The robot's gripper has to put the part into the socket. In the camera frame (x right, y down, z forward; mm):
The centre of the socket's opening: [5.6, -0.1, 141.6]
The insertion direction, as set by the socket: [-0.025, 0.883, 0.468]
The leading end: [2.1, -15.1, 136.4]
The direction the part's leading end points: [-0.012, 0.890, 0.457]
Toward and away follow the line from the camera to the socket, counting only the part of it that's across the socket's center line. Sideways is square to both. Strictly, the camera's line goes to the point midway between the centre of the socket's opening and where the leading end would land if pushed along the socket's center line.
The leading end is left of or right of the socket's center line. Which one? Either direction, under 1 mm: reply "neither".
Left
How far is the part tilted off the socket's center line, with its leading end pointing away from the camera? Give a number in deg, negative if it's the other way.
-1
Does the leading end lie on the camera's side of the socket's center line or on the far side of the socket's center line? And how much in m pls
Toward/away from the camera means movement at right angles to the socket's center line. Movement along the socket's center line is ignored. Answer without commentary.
0.002 m to the far side
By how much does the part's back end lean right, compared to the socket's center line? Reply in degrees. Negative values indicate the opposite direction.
-1
